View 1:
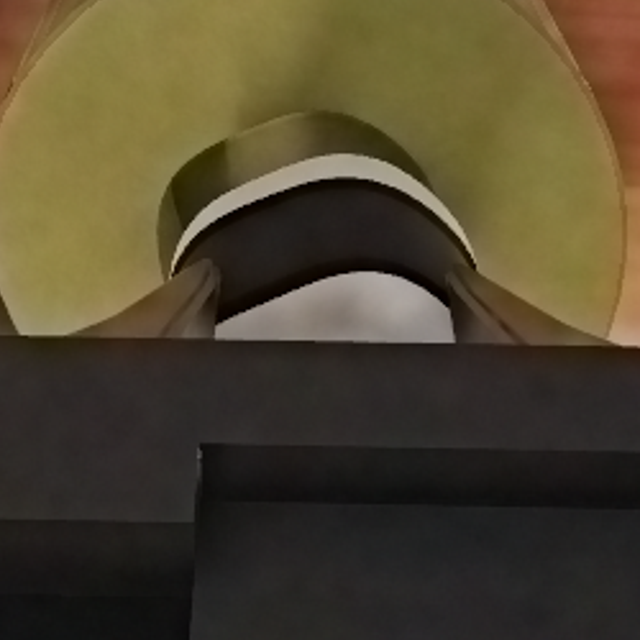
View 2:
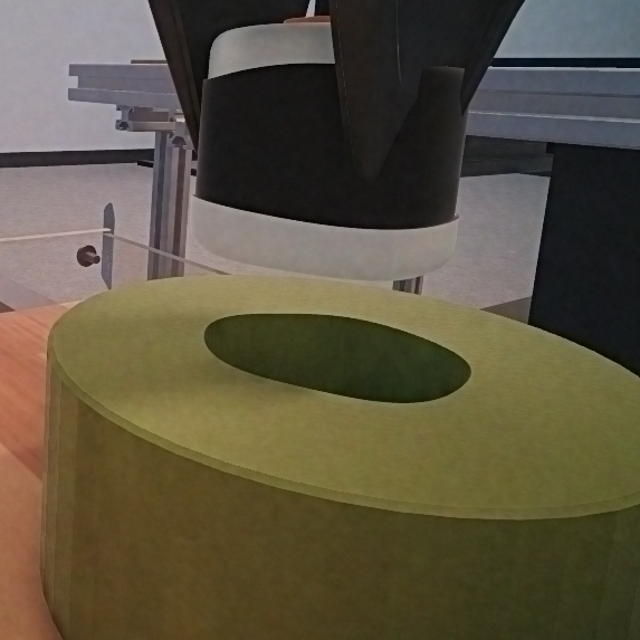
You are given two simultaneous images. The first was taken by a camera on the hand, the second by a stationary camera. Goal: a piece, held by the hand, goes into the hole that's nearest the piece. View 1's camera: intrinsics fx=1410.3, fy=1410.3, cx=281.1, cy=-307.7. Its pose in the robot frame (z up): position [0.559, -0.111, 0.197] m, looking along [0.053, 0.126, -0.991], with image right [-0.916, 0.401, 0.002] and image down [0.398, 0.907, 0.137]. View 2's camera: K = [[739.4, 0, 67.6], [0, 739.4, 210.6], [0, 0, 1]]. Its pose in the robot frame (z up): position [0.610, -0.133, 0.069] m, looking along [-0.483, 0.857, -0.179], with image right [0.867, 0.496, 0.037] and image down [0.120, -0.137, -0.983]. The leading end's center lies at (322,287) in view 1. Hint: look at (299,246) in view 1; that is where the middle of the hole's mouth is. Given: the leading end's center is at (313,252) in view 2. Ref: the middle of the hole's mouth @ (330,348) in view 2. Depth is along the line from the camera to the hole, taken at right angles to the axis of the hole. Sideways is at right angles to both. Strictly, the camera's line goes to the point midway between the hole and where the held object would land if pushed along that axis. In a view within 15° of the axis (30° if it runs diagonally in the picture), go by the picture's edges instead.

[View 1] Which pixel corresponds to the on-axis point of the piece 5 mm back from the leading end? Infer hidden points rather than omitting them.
(324,312)
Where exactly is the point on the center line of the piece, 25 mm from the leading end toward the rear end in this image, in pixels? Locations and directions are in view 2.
(331,74)
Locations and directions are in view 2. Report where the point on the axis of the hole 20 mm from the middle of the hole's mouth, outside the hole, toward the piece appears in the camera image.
(345,213)
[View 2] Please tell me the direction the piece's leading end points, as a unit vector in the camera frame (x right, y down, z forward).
[-0.04, 0.98, 0.18]
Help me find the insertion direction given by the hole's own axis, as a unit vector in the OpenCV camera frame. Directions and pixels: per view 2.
[-0.04, 0.98, 0.18]
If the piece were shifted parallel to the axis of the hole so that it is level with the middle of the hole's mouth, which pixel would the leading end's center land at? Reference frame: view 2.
(304,346)
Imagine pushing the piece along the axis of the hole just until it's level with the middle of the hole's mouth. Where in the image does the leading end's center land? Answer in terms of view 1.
(319,224)
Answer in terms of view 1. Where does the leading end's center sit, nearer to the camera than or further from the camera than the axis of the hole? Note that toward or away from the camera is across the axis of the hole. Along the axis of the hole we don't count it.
nearer
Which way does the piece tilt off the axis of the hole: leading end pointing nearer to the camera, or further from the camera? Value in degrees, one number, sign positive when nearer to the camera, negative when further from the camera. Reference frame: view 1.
0
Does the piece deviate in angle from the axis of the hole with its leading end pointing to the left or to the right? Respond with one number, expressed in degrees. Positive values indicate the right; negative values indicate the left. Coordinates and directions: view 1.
0
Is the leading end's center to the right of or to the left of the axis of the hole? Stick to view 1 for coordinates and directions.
right
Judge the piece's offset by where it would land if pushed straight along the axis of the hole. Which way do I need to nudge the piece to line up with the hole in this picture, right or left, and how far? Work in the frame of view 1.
Left, 2.6 mm
